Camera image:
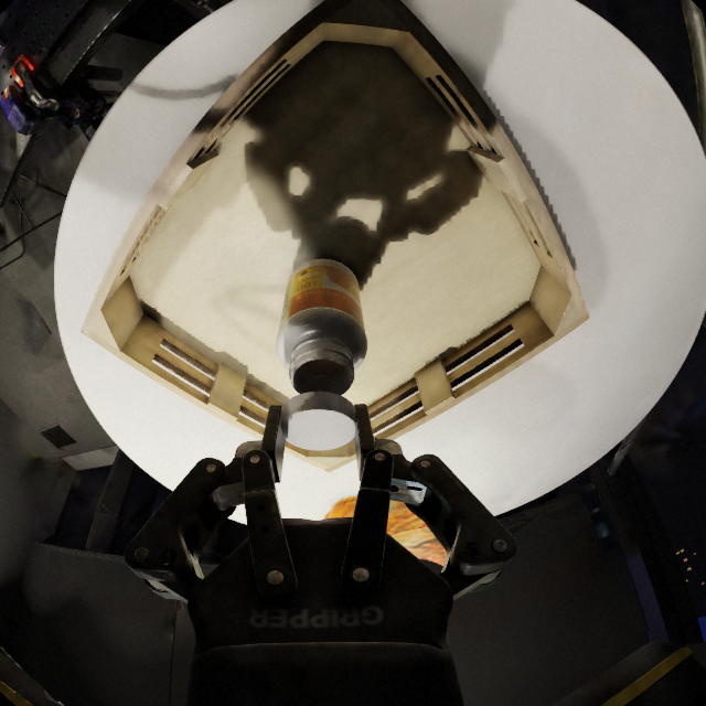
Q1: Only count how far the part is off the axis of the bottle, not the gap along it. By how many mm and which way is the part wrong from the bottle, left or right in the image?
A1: 1.6 mm left
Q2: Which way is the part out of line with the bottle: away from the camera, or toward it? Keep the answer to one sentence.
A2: It is out of line away from the camera.
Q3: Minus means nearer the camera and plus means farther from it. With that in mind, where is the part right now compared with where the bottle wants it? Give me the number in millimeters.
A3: +8.0 mm
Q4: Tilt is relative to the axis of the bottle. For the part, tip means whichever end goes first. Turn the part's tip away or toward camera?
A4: away
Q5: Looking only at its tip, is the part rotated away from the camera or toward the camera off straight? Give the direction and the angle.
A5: Toward the camera, 2.7°
